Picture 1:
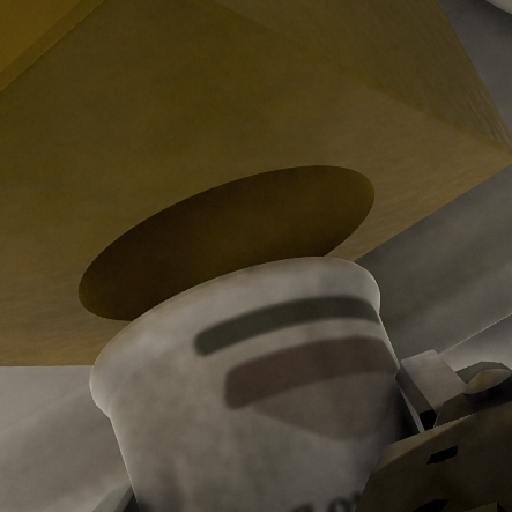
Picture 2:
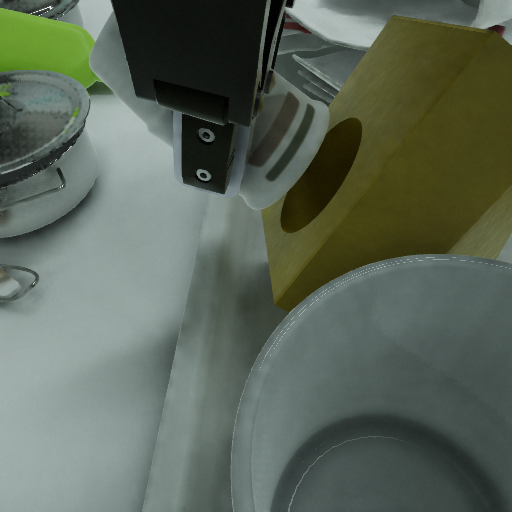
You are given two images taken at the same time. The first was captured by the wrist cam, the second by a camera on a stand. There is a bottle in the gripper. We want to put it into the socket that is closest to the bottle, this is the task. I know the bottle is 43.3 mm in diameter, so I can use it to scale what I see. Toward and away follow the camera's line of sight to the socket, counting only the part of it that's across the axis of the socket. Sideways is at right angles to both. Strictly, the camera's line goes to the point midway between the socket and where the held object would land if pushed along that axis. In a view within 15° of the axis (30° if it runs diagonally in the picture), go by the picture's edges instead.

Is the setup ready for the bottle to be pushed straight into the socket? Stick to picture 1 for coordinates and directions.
No. Swing the bottle's rear end 5 degrees to the far side, pivoting on its leading end. Move the bottle 3.8 mm right and 4.3 mm to the near side. Then push it straight in.
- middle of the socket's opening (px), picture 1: (231, 250)
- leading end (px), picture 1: (236, 335)
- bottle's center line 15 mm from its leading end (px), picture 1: (271, 431)
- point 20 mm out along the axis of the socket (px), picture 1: (280, 377)
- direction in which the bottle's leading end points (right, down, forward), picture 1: [-0.36, -0.81, 0.47]
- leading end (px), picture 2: (287, 158)
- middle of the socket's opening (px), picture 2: (317, 175)
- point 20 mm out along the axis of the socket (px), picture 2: (270, 145)
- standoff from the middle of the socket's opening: 10.9 mm
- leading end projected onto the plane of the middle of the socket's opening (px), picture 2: (312, 173)
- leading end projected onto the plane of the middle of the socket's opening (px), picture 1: (211, 269)
